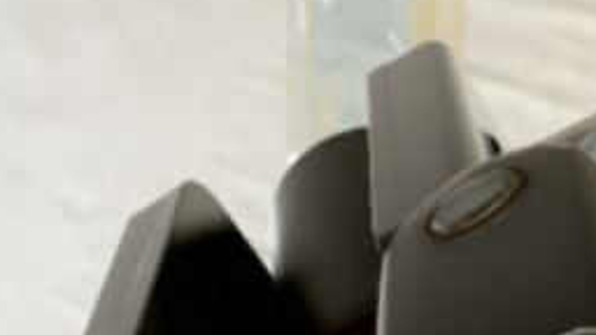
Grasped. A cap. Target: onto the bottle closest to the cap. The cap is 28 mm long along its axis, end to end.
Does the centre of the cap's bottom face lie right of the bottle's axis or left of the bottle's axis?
left
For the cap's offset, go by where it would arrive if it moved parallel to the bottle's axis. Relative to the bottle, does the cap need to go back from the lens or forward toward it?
Back from the lens, 3.4 mm.
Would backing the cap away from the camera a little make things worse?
No
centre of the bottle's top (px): [383, 151]
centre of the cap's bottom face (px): [375, 220]
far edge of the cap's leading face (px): [388, 306]
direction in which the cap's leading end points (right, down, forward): [-0.11, -0.53, 0.84]
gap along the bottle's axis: 19.5 mm
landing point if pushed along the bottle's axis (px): [363, 124]
